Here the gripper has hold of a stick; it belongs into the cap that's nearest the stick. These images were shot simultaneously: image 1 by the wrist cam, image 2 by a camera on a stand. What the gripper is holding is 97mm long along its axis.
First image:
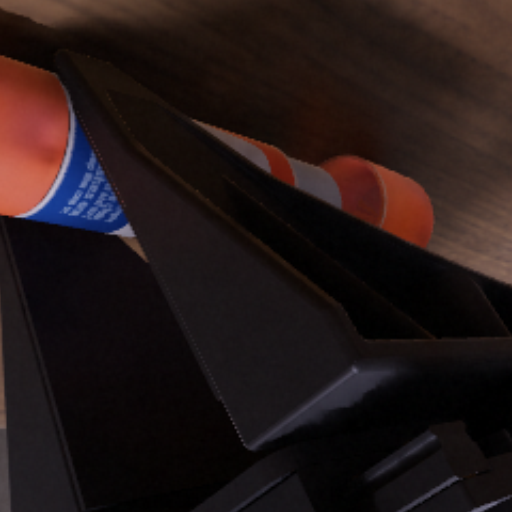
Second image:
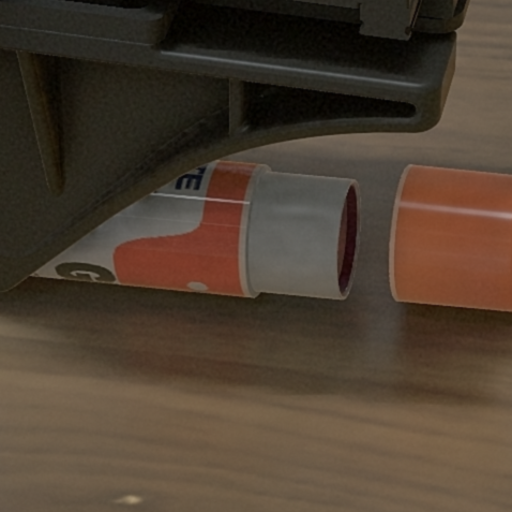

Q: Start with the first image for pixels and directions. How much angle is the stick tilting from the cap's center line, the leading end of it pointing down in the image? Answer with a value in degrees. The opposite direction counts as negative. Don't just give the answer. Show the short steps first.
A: Leading end at [302, 213]
50 mm back along its center line: [149, 174]
If it were straight, that would be at [151, 168]
The difference has a component of 5.9 px down in the image
At about 4.9 px/mm, that's 5.9 / 4.9 = 1.2 mm
Its tail end leans asin(1.2 / 50) = 1° that way, so its leading end points up in the image
Answer: -1
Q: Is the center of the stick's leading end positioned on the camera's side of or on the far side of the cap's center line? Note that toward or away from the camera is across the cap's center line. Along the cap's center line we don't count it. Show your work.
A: The first image: leading end at [302, 213], cap at [338, 206]
The second image: leading end at [349, 239], cap at [403, 232]
Let g be the gap along the axis, d the offset away from the first image's camera, and s the offset downward in the first image
s ≈ 4.1 mm
In the first image it looks 7.9 mm out along the axis: 0.61 g + 0.79 d - 0.01 s = 7.9
In the second image it looks 10.5 mm out along the axis: 0.98 g + 0.19 s = 10.5
Solving: g = 9.9 mm, d = 2.4 mm
Answer: far side
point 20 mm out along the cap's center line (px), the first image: [289, 191]
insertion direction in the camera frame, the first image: [0.67, 0.20, 0.71]
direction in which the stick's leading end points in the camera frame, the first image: [0.68, 0.18, 0.71]
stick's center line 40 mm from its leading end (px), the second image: [154, 221]
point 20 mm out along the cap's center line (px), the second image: [305, 223]
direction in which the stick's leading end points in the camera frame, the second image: [0.98, 0.10, -0.18]
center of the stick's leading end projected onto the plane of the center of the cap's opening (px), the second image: [397, 244]
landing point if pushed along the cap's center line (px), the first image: [326, 220]
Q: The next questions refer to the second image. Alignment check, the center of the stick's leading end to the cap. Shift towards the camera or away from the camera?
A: away
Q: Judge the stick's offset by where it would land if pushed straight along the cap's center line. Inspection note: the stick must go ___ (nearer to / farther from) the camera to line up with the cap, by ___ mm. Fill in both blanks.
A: Farther from, 4.2 mm
